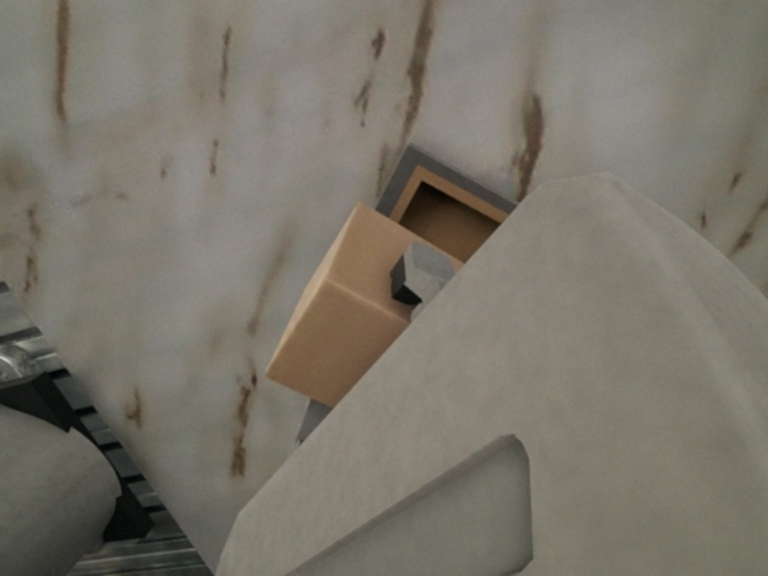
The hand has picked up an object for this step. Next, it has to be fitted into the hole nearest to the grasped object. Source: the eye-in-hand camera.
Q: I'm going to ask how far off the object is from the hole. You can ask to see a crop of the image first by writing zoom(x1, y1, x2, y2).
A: zoom(190, 100, 600, 510)
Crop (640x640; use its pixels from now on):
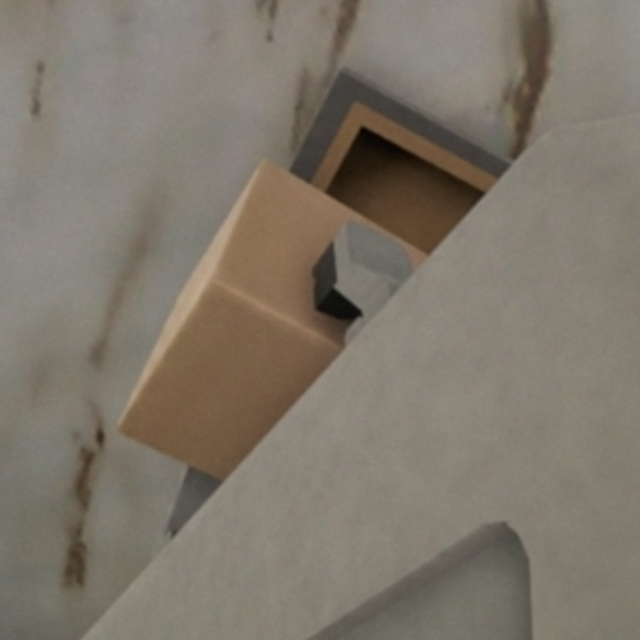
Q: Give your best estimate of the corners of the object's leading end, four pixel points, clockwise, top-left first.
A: x=263, y=155, x=437, y=260, x=330, y=375, x=179, y=295
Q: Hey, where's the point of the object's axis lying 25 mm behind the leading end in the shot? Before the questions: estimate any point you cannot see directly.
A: x=289, y=329
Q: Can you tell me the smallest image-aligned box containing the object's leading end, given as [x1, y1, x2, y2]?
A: [179, 155, 437, 375]
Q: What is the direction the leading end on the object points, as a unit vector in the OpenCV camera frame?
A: [0.13, -0.60, 0.79]
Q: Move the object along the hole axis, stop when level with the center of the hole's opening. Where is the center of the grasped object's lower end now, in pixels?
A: x=310, y=249
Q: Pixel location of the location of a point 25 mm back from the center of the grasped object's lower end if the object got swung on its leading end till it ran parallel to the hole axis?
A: x=291, y=311
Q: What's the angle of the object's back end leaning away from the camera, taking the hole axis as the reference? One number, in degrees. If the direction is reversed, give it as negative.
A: 15
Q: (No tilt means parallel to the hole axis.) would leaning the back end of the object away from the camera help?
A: no
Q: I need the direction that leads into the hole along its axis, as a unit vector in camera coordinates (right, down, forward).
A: [0.11, -0.38, 0.92]
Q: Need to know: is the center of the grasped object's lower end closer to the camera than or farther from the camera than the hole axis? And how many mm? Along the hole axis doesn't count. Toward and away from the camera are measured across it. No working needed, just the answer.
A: 4.0 mm farther
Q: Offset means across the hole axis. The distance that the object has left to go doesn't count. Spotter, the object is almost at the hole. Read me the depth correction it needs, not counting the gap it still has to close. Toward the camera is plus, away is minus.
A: +4.0 mm
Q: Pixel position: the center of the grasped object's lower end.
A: x=301, y=279
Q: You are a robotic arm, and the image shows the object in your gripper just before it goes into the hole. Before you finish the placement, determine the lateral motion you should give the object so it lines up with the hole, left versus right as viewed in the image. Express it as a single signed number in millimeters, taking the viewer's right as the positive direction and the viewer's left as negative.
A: +30.0 mm
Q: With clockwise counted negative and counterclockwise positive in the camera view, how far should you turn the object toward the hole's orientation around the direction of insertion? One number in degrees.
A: +5°
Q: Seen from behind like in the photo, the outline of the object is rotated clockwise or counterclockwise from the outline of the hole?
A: clockwise
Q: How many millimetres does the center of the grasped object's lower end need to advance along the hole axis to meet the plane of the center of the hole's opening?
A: 30.3 mm
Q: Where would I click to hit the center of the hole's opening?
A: x=394, y=246
